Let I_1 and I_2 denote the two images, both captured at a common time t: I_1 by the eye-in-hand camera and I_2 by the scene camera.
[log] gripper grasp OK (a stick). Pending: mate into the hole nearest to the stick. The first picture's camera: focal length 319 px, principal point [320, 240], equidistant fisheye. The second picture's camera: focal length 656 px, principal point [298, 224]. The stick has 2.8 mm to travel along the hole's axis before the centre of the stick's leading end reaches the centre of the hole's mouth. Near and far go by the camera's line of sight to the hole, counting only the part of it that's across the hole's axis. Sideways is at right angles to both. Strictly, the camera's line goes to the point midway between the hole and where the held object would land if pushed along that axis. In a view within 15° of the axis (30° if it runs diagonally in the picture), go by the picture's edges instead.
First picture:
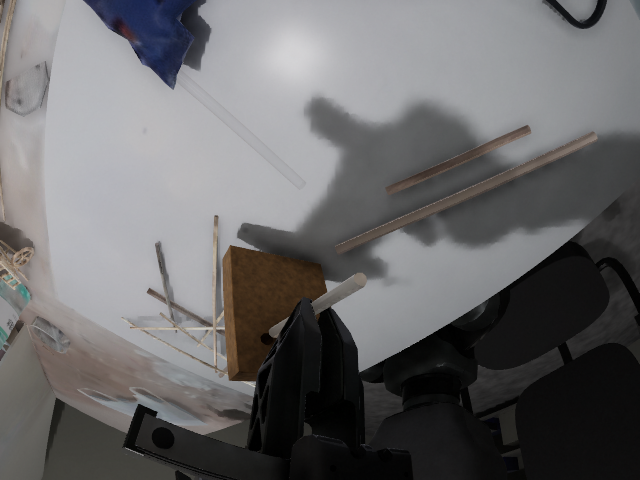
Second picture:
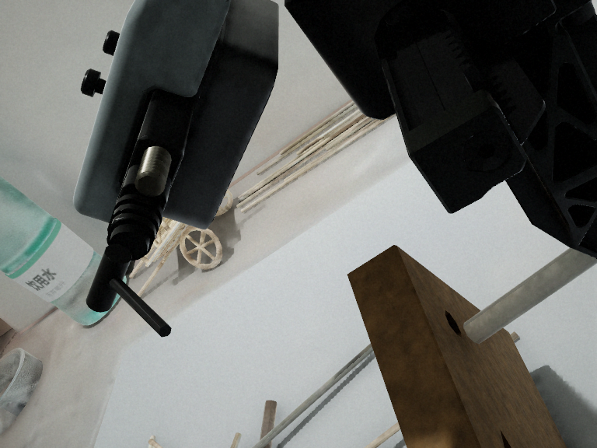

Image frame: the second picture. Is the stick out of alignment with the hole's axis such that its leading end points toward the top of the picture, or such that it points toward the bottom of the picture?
down

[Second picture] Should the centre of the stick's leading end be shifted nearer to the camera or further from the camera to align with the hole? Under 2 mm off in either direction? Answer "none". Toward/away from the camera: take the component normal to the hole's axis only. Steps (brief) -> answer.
The second picture: leading end at [471, 333], hole at [453, 323]
The first picture: leading end at [274, 332], hole at [267, 339]
Let g be the gap along the axis, d the offset away from the second picture's camera, and s the offset downward in the second picture
s ≈ 4.8 mm
In the second picture it looks 3.0 mm out along the axis: 0.97 g + 0.24 d = 3.0
In the first picture it looks 0.1 mm across the axis (right is positive): -0.96 d + 0.29 s = 0.1
Solving: g = 2.8 mm, d = 1.3 mm
Answer: none

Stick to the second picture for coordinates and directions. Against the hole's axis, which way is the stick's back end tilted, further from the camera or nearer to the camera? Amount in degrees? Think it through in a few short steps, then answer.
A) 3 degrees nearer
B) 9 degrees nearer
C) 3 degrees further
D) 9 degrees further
If it were straight, the stick would be seen about 77° from end-on
It's seen about 68° from end-on
Its back end leans 77 - 68 = 9° nearer to the camera, so its leading end points further from the camera
Answer: B

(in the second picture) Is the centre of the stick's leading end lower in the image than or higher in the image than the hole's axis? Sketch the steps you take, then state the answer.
Leading end at [471, 333], hole at [453, 323]
Gap along the axis ≈ 2.8 mm
Pushed straight in, it lands at [462, 338]
Its miss has a component of 17.3 px toward the bottom of the picture
Scale that way ≈ 3.6 px/mm
Offset = 17.3 / 3.6 = 4.8 mm
Answer: lower
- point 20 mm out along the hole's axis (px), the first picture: [281, 324]
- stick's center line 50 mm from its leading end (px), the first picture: [318, 306]
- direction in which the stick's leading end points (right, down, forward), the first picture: [-0.53, 0.47, 0.71]
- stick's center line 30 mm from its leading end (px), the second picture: [557, 272]
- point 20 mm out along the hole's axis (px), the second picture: [514, 289]
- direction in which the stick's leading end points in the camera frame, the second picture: [-0.64, 0.61, 0.46]
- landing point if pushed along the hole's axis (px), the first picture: [272, 334]
